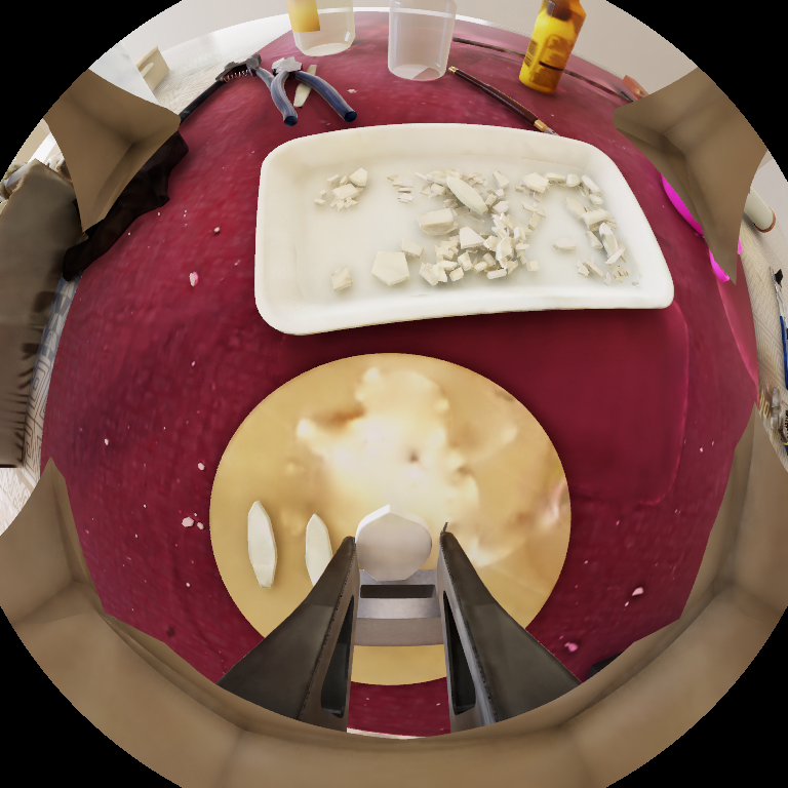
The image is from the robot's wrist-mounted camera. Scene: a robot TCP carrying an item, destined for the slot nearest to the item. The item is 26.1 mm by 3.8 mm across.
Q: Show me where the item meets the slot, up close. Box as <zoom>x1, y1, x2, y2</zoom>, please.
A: <zoom>290, 450, 470, 630</zoom>
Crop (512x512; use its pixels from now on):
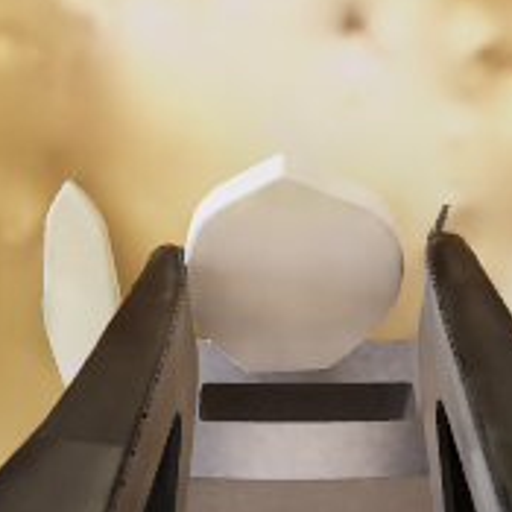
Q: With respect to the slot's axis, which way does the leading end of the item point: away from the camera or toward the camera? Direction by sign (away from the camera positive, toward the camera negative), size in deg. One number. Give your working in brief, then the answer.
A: Leading end at (285, 363)
30 mm back along its center line: (291, 231)
If it were straight, that would be at (292, 229)
The difference has a component of 2.2 px toward the camera
At about 6.73 px/mm, that's 2.2 / 6.73 = 0.3 mm
Its rear end leans asin(0.3 / 30) = 1° that way, so its leading end points away from the camera
Final answer: 1
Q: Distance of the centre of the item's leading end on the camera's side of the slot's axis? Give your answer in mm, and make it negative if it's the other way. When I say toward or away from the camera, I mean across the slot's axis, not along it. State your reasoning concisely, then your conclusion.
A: Leading end at (285, 363), slot at (307, 402)
Gap along the axis ≈ 2.0 mm
Pushed straight in, it lands at (285, 370)
Its miss has a component of 30.4 px away from the camera
Scale that way ≈ 6.08 px/mm
Offset = 30.4 / 6.08 = 5.0 mm
Final answer: -5.0
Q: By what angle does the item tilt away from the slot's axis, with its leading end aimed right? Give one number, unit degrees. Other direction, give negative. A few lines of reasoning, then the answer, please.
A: Leading end at (285, 363)
30 mm back along its center line: (291, 231)
If it were straight, that would be at (292, 229)
The difference has a component of 0.2 px left
At about 9.02 px/mm, that's 0.2 / 9.02 = 0.0 mm
Its rear end leans asin(0.0 / 30) = 0° that way
Final answer: 0
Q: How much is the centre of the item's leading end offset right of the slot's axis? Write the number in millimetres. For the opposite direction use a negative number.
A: -3.3
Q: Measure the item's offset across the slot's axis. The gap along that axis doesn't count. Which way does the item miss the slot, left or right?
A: left
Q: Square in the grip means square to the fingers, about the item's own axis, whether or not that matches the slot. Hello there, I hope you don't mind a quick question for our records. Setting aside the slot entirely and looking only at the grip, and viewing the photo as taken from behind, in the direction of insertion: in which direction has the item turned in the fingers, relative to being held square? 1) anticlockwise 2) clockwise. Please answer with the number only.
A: 1
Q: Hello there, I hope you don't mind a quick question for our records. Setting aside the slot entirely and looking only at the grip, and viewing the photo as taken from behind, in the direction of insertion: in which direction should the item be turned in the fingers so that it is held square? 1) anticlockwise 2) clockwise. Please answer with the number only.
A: 2
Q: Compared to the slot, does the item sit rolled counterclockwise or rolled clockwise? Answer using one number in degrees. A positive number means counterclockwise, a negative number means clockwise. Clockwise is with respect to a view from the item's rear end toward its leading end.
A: 1
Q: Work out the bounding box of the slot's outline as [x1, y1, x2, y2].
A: [197, 379, 417, 421]
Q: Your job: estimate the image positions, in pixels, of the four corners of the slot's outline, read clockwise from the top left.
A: (200, 380), (412, 379), (417, 419), (197, 421)
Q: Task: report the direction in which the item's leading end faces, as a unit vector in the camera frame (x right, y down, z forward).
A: [-0.03, 0.90, 0.43]
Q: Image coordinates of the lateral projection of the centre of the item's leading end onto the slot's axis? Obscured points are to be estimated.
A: (308, 395)
